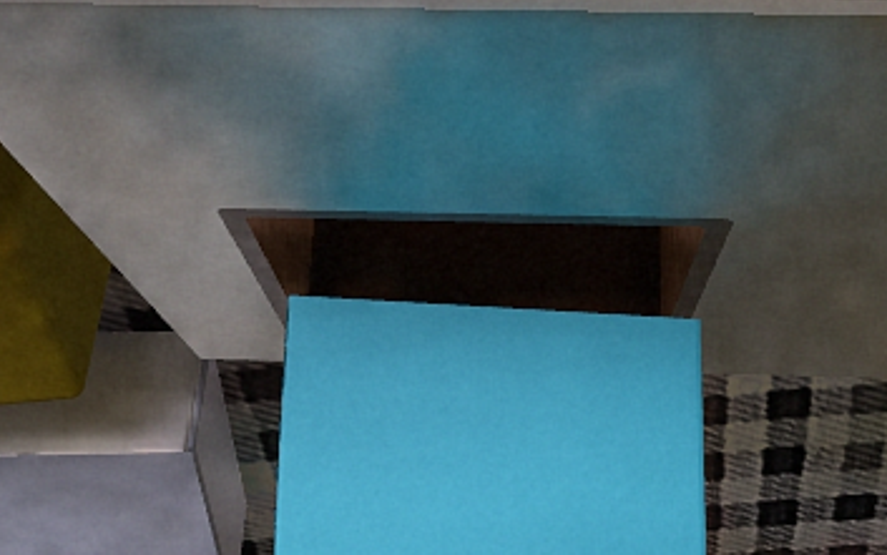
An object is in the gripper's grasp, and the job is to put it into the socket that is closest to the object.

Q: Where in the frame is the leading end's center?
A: [473, 334]
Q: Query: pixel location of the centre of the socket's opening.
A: [478, 287]
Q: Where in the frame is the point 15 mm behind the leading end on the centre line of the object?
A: [467, 512]
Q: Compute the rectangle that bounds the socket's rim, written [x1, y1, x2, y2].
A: [237, 215, 705, 343]
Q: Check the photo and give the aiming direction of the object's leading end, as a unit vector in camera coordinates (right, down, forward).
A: [0.03, -0.96, 0.27]
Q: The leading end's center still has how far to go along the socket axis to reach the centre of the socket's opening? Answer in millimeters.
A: 4.2 mm
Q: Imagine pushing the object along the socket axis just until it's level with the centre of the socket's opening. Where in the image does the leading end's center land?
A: [474, 287]
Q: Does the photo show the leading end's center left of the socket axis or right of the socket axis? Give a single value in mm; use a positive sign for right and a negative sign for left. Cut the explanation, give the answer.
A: -0.3
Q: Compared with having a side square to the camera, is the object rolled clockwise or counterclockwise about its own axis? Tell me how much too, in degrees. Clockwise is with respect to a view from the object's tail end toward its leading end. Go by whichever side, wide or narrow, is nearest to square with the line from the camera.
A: Clockwise, 6 deg
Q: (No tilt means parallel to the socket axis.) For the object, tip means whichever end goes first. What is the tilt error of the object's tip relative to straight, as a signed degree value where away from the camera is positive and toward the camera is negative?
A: -6°
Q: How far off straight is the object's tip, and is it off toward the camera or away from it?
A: 6°, toward the camera
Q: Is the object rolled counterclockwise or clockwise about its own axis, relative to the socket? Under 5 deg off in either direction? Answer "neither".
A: Clockwise
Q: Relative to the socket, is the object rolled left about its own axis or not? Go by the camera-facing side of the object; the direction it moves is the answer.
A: No
